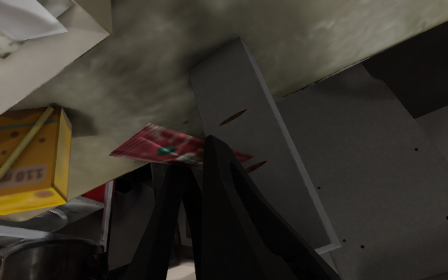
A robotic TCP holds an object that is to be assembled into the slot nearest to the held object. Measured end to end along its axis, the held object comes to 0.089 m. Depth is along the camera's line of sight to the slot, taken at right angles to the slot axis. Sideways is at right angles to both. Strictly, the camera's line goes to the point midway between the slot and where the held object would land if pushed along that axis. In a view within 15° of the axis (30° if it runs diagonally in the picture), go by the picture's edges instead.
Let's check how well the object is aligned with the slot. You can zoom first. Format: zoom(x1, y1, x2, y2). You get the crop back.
zoom(120, 60, 310, 250)
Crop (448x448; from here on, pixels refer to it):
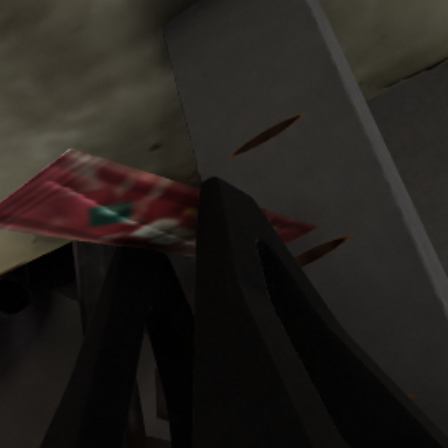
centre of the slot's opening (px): (307, 257)
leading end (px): (282, 245)
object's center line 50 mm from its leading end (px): (167, 220)
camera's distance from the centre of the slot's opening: 18.3 cm
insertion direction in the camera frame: [0.51, 0.36, 0.78]
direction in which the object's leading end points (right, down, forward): [0.51, 0.18, 0.84]
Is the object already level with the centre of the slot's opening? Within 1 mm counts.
no
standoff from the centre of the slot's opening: 10 mm
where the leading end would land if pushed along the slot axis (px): (298, 256)
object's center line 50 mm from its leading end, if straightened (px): (170, 174)
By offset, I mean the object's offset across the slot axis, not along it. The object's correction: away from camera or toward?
Toward the camera.
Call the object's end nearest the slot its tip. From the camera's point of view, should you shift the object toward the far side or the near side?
The near side
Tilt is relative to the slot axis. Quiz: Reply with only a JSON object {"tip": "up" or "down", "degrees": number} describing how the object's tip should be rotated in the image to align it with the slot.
{"tip": "down", "degrees": 9}
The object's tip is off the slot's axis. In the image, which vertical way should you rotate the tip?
Down
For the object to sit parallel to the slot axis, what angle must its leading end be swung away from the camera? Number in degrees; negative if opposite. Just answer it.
-6
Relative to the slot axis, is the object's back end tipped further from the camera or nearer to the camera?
nearer
